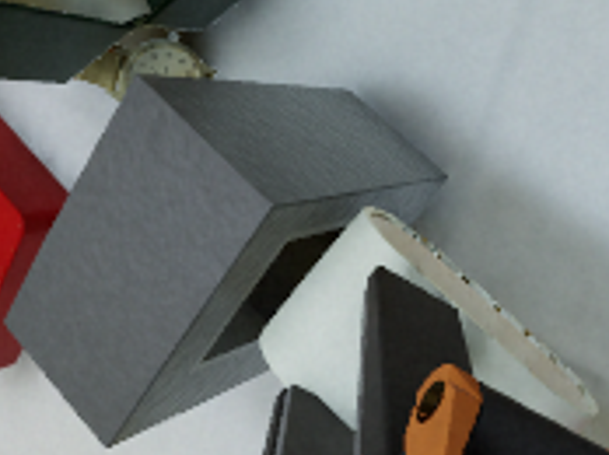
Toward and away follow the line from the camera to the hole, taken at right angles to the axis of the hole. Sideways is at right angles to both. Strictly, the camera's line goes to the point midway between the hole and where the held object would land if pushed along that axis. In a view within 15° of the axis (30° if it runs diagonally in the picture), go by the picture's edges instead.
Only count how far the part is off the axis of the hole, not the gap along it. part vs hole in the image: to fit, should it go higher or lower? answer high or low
low
